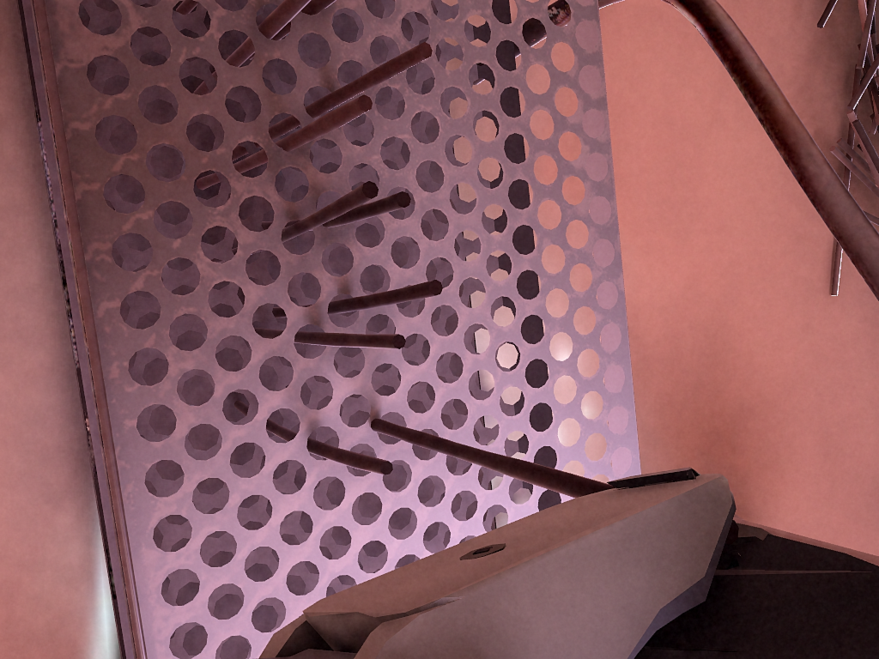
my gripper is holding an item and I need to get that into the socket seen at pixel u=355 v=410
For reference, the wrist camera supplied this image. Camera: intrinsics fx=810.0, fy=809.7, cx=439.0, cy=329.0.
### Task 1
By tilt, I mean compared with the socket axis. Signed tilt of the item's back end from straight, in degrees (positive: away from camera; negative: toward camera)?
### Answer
-7°

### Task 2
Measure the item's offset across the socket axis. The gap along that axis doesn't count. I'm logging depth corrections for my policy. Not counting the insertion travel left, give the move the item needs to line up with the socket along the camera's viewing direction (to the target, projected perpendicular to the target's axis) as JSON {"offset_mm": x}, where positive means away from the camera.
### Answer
{"offset_mm": -6.4}

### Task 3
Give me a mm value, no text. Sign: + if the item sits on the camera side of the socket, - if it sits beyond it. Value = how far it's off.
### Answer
-6.4

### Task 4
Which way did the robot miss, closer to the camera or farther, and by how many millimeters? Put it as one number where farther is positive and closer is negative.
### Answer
+6.4 mm

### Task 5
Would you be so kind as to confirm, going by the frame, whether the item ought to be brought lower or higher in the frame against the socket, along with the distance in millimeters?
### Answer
Higher, 1.8 mm
